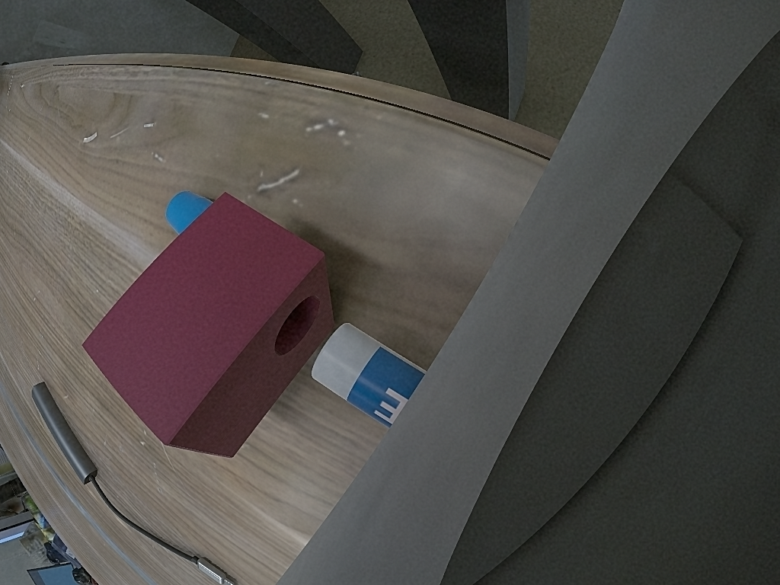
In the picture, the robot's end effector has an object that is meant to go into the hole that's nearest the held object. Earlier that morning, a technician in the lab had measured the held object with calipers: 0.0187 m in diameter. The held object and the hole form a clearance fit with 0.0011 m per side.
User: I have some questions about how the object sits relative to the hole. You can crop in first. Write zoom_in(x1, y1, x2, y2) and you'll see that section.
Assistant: zoom_in(260, 230, 450, 420)
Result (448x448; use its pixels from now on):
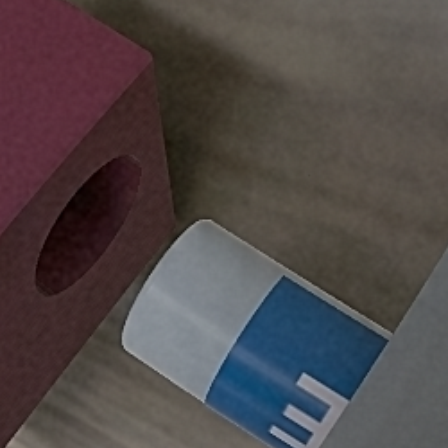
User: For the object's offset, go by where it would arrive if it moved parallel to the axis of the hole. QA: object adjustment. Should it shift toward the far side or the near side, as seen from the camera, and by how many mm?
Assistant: Far side, 1.5 mm
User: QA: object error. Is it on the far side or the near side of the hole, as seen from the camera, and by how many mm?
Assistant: Near side, 1.5 mm
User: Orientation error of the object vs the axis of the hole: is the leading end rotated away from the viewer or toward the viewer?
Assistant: toward
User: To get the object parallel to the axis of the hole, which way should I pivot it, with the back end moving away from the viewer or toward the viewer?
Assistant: toward
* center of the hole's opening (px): [89, 226]
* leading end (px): [165, 282]
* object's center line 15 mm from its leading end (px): [270, 351]
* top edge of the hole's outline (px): [137, 158]
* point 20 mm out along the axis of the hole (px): [219, 316]
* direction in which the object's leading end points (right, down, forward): [-0.85, -0.51, 0.17]
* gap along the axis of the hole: 12.5 mm
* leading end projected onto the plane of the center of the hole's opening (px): [84, 226]
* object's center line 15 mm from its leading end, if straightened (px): [269, 353]
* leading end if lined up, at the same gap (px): [169, 282]
